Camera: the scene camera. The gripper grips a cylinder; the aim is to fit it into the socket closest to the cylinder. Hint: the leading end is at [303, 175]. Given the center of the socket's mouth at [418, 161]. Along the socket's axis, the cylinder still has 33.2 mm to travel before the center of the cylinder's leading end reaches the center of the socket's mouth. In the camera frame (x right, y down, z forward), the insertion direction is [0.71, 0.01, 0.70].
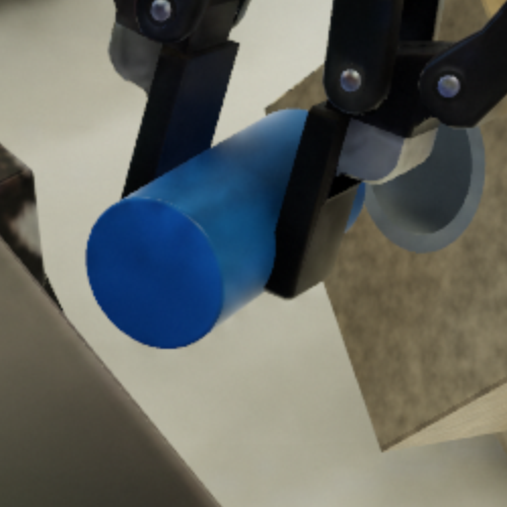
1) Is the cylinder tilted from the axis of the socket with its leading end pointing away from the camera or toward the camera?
Away
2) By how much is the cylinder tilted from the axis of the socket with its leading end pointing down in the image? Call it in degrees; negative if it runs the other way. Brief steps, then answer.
Leading end at [303, 175]
50 mm back along its center line: [181, 257]
If it were straight, that would be at [107, 184]
The difference has a component of 74.8 px down in the image
At about 5.4 px/mm, that's 74.8 / 5.4 = 13.9 mm
Its rear end leans asin(13.9 / 50) = 16° that way, so its leading end points up in the image
Final answer: -16
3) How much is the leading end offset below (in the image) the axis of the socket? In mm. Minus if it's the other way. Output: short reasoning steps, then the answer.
Leading end at [303, 175], socket at [418, 161]
Gap along the axis ≈ 33.2 mm
Pushed straight in, it lands at [416, 170]
Its miss has a component of 8.8 px down in the image
Scale that way ≈ 4.65 px/mm
Offset = 8.8 / 4.65 = 1.9 mm
Final answer: 1.9
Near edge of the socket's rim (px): [472, 159]
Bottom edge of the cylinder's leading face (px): [315, 243]
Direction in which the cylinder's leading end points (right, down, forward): [0.42, -0.24, 0.88]
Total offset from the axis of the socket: 2.0 mm
